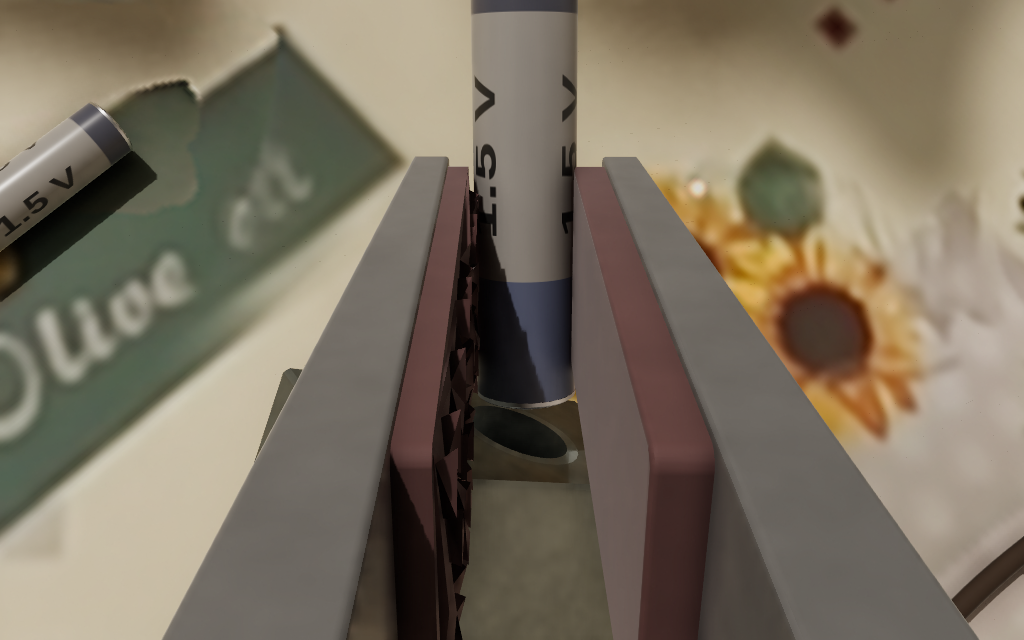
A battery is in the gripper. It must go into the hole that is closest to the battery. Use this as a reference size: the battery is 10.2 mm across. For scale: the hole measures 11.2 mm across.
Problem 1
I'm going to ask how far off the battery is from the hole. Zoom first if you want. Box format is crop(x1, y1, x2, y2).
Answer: crop(340, 0, 810, 470)
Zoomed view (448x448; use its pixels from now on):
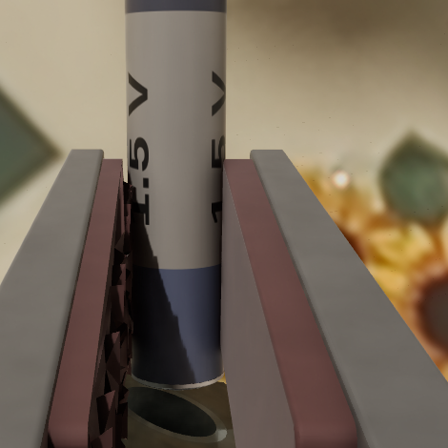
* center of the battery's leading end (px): [177, 386]
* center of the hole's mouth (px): [169, 410]
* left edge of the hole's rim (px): [122, 391]
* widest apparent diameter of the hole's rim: 101 px
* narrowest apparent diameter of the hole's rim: 35 px
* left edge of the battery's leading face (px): [131, 384]
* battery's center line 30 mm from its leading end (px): [176, 107]
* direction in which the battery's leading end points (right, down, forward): [0.01, 0.97, 0.24]
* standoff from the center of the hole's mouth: 3.2 mm
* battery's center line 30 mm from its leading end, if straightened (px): [280, 126]
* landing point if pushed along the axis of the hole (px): [167, 411]

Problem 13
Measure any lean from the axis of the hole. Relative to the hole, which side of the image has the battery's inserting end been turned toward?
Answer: Right

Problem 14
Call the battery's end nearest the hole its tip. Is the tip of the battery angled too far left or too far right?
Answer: Too far right
